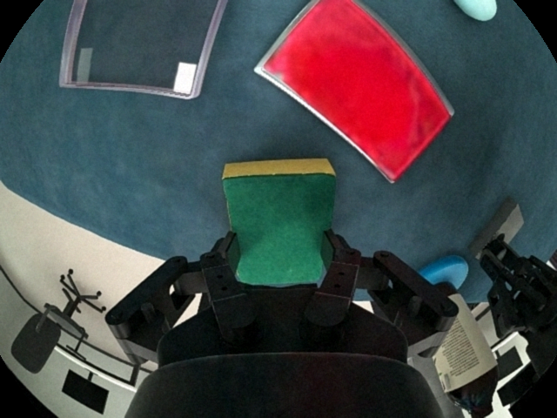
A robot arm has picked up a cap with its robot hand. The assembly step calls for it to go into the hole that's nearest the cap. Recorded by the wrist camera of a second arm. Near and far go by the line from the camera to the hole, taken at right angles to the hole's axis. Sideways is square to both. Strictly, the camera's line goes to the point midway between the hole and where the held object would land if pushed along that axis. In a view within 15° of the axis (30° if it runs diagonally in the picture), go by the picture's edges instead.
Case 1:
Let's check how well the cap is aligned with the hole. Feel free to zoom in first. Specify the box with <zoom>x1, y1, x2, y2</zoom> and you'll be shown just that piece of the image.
<zoom>430, 190, 530, 290</zoom>
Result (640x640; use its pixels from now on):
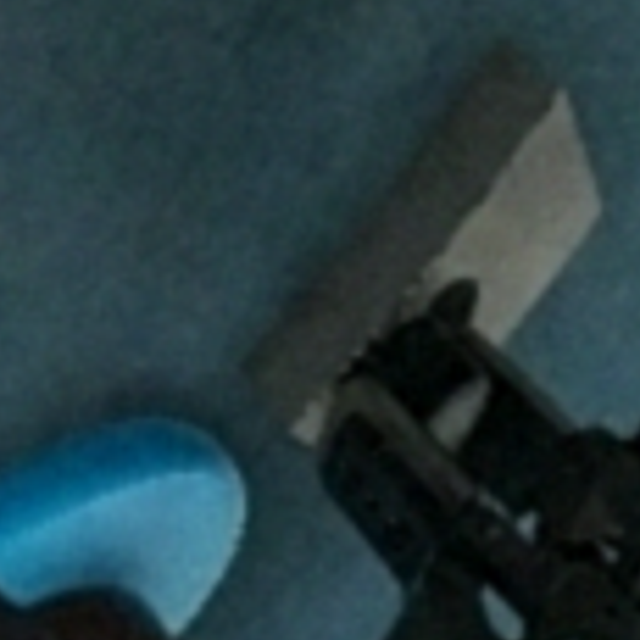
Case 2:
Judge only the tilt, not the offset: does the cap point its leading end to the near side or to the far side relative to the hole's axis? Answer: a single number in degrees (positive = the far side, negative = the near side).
-1
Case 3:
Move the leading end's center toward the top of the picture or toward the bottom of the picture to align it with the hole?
up
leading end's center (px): (386, 373)
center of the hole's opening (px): (428, 342)
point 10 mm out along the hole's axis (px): (456, 374)
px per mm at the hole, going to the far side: 1.6
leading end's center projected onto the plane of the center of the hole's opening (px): (382, 368)
